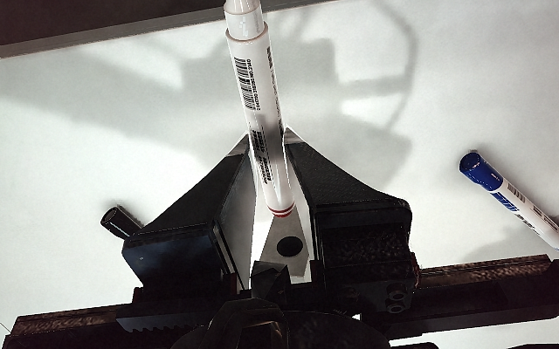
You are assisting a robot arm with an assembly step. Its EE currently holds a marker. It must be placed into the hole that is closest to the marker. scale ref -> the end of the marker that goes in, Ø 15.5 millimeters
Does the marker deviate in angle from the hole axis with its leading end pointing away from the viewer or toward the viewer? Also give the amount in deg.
away, 13°
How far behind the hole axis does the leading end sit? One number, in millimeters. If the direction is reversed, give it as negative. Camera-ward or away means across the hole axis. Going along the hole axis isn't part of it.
-2.6
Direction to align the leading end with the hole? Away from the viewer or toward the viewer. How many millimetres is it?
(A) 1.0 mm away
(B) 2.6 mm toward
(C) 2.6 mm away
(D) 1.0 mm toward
C
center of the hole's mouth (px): x=289, y=246
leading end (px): x=281, y=209
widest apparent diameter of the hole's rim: 27 px
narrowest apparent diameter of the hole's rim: 20 px
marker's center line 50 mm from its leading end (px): x=270, y=150
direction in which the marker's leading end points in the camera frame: [0.11, 0.61, 0.79]
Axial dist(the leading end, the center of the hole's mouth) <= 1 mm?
no
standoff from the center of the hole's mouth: 34.6 mm
